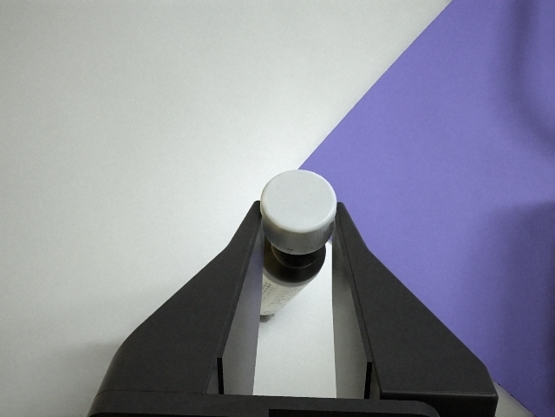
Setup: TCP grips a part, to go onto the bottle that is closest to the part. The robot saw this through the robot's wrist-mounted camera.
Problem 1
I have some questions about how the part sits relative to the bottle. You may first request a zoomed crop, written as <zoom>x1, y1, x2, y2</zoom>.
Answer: <zoom>220, 160, 340, 280</zoom>
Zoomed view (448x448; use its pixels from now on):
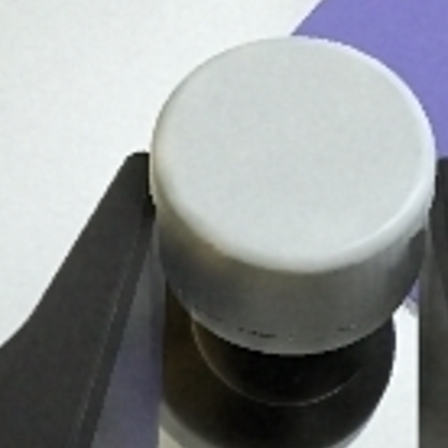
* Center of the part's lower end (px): [290, 239]
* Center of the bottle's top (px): [293, 300]
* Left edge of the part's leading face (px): [156, 245]
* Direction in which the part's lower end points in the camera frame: [0.02, 0.54, 0.84]
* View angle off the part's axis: 31 degrees
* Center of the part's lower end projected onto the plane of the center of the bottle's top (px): [255, 289]
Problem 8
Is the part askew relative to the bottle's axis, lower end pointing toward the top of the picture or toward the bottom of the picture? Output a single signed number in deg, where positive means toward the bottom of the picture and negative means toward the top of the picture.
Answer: 12
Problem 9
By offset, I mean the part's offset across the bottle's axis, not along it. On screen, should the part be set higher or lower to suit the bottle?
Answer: lower
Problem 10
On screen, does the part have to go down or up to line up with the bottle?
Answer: Down
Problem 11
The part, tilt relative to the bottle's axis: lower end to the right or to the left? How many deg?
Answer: Right, 12 degrees
